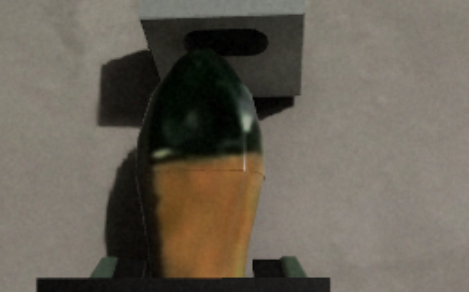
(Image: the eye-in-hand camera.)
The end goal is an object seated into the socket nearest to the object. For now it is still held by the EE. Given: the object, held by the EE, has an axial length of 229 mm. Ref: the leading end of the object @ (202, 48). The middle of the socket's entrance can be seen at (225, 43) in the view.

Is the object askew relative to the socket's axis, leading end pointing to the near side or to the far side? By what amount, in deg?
Near side, 3 degrees
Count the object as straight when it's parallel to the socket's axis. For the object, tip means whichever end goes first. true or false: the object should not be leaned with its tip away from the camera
false
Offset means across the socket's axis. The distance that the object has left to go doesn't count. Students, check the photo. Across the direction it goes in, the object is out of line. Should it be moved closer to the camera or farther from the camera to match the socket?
Closer
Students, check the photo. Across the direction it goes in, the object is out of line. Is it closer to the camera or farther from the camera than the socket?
Farther
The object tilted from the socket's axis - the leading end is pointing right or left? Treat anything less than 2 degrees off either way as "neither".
neither
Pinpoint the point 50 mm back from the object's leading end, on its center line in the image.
(198, 208)
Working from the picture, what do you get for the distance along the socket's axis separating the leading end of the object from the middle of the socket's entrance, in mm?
1.2 mm
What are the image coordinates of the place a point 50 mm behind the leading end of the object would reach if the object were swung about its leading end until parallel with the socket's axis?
(197, 205)
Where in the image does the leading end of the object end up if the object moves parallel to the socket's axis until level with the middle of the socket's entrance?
(202, 45)
